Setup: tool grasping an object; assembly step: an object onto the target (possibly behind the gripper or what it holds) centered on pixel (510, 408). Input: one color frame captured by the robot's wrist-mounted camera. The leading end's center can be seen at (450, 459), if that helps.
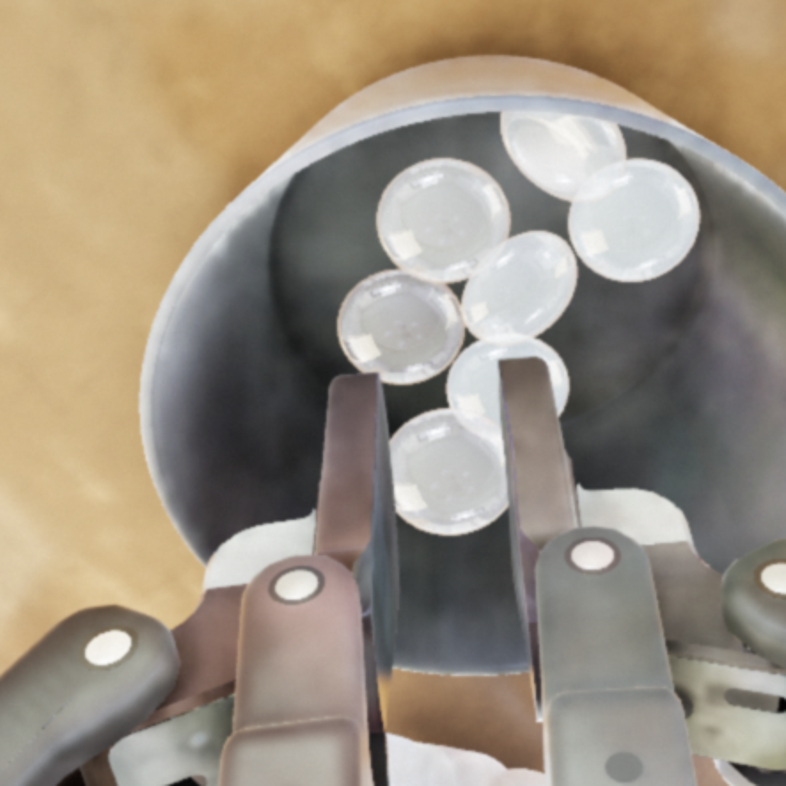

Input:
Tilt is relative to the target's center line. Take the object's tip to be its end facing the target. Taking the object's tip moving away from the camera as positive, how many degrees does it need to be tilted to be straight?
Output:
-6.9°
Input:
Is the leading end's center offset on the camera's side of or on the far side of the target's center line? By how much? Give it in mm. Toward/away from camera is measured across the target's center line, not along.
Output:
3.9 mm to the camera's side
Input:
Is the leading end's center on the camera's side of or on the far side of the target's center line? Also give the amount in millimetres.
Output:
3.9 mm to the camera's side
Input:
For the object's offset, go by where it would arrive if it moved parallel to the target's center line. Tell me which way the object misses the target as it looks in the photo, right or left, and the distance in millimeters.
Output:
Left, 9.5 millimeters
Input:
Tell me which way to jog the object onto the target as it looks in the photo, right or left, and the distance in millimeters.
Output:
Right, 9.5 millimeters
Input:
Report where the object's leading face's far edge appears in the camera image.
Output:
(455, 513)
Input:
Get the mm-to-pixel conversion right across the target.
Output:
6.5
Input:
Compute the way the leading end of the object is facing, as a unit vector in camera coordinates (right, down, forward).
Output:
[-0.07, -0.43, 0.90]
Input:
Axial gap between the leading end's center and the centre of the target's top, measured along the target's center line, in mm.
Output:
16.3 mm
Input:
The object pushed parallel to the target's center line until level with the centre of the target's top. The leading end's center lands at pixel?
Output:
(446, 393)
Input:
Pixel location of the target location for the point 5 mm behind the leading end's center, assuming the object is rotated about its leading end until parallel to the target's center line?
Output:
(451, 481)
